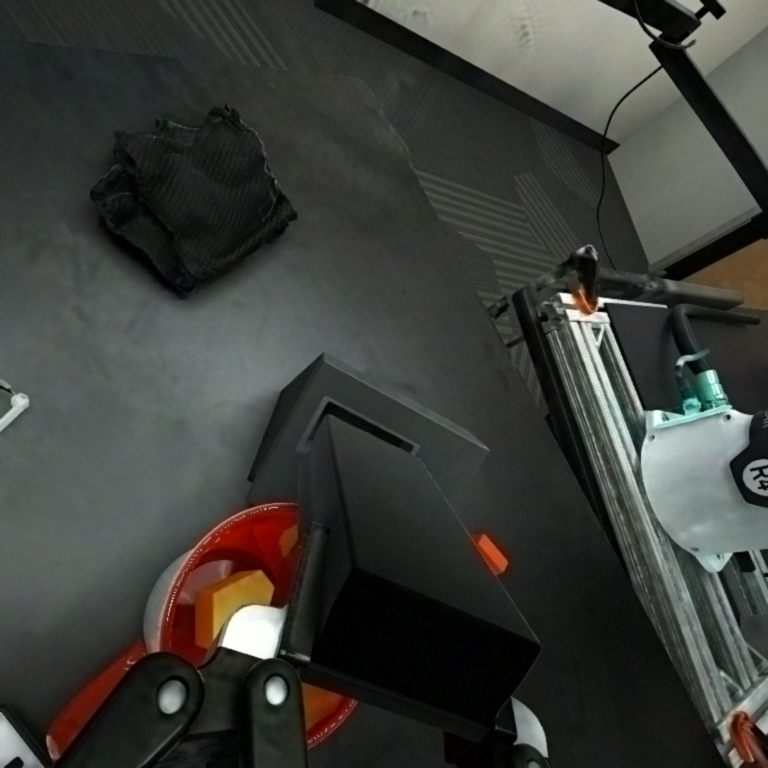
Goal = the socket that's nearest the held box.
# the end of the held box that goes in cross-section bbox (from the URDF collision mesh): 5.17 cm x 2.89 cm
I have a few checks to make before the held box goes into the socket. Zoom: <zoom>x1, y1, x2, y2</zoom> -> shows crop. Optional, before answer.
<zoom>140, 270, 560, 690</zoom>
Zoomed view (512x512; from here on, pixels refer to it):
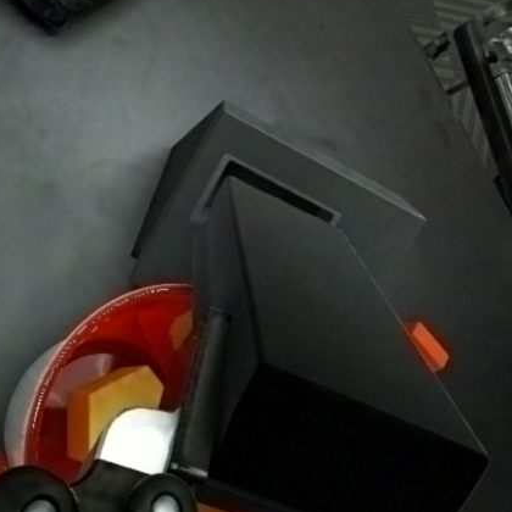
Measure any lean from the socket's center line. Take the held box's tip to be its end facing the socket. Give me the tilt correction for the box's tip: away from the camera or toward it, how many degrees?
Away from the camera, 3°
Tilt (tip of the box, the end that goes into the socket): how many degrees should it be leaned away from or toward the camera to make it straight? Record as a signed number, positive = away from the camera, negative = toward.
3°
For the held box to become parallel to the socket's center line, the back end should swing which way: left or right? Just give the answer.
left
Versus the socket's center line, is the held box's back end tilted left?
no
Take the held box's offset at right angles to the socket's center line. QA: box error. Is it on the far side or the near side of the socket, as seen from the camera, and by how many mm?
Near side, 1 mm
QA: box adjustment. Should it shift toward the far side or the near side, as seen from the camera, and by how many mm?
Far side, 1 mm
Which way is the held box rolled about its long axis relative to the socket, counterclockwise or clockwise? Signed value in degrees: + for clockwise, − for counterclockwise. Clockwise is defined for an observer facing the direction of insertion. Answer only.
-1
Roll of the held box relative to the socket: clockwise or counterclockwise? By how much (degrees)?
counterclockwise, 1°
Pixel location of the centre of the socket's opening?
(266, 216)
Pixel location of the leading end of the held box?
(268, 233)
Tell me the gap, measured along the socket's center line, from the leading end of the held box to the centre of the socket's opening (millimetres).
25 mm
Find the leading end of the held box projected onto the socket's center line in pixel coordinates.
(270, 235)
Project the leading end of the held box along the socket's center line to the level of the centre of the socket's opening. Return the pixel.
(265, 215)
